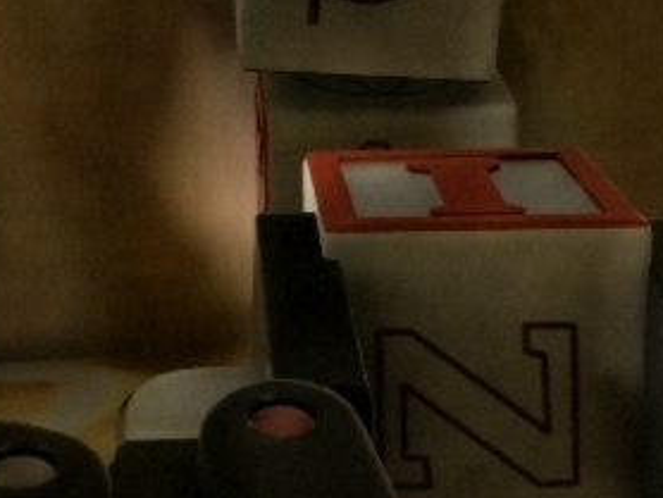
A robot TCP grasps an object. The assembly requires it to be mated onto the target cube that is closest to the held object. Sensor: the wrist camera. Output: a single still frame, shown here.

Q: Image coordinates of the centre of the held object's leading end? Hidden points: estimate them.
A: (442, 288)
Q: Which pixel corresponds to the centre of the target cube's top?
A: (392, 226)
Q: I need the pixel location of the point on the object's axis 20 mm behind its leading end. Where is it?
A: (471, 354)
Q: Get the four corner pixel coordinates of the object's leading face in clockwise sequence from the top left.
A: (303, 149), (582, 144), (578, 424), (304, 430)
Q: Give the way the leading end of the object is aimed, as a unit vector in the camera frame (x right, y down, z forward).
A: [-0.03, -0.13, 0.99]
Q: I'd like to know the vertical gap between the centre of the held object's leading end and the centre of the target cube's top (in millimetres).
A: 23
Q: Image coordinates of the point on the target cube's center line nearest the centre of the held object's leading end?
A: (414, 313)
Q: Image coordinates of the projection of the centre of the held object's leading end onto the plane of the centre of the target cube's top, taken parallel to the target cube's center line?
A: (417, 204)
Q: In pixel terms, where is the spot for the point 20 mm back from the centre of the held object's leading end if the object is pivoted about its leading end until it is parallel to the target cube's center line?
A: (469, 379)
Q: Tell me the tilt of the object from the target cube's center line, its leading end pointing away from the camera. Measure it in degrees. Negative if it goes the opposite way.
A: 6.8
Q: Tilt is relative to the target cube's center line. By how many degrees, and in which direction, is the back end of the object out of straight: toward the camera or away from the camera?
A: 6.8°, toward the camera
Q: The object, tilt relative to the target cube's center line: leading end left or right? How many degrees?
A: 2.5° left
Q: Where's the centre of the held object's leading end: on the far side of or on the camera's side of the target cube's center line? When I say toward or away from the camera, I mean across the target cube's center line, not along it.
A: Camera's side
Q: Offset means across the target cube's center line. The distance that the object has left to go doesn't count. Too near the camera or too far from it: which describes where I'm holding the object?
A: Too near the camera.
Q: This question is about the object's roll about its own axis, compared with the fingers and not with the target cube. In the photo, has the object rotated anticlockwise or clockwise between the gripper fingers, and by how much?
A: It has rotated 1.5° anticlockwise between the fingers.
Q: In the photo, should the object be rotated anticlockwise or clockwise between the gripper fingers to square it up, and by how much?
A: It should be rotated 1.5° clockwise between the fingers.
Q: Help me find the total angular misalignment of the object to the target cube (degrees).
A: 7.3
